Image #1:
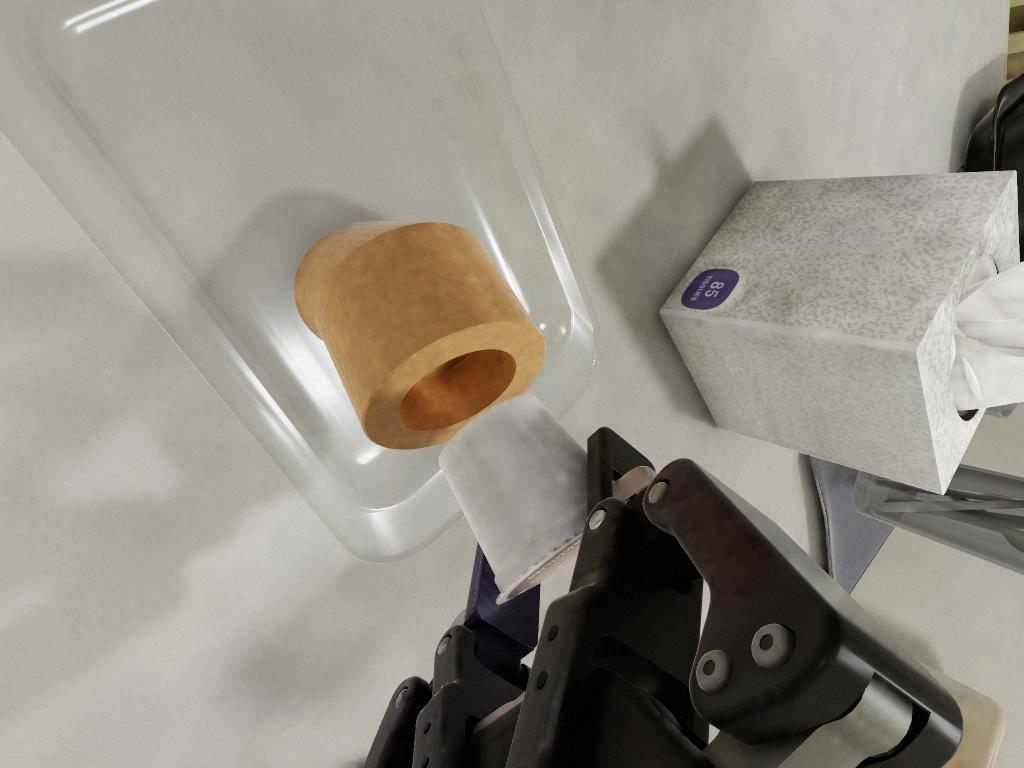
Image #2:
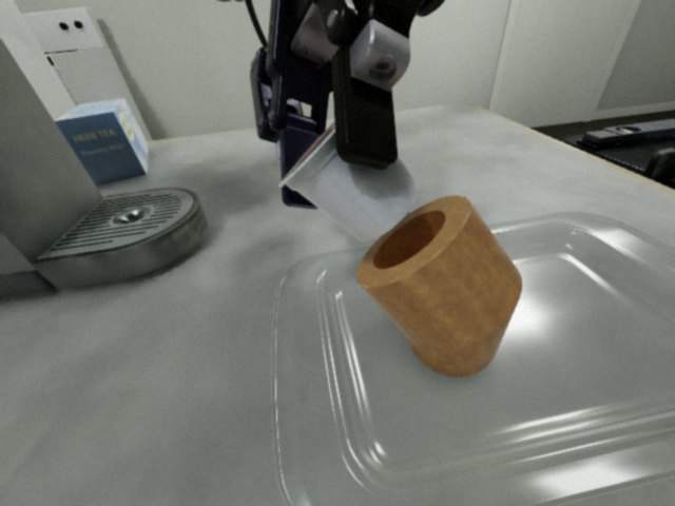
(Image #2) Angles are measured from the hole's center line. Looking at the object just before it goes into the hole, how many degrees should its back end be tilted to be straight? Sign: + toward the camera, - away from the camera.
-6.1°
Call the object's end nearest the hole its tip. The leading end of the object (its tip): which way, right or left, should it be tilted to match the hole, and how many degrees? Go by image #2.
Left, 4.0°
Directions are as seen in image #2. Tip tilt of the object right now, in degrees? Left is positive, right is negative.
-4.0°
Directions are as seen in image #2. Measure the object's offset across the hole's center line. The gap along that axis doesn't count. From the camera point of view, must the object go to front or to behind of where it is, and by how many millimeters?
To behind, 2.1 mm
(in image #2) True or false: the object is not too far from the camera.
True
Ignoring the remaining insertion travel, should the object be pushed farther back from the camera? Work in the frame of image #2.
Yes.
